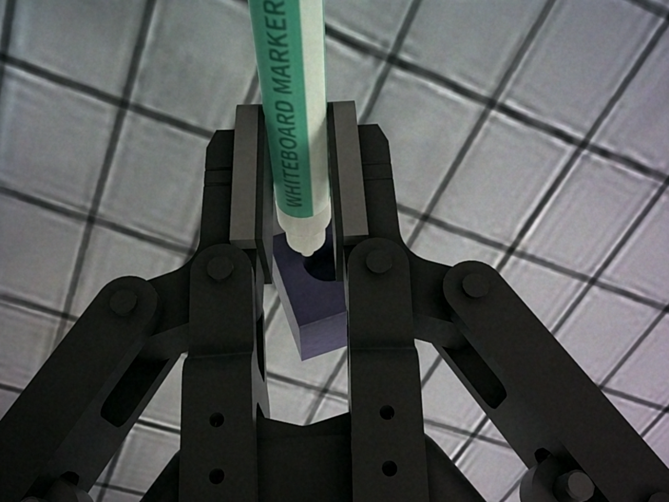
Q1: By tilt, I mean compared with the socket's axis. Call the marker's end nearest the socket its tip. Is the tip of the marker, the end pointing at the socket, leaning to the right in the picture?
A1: Yes
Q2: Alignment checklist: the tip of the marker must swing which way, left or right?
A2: left
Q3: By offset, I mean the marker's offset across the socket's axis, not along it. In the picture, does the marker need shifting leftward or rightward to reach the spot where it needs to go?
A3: It needs shifting rightward.
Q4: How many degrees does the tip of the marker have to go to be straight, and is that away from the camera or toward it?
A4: 8°, away from the camera
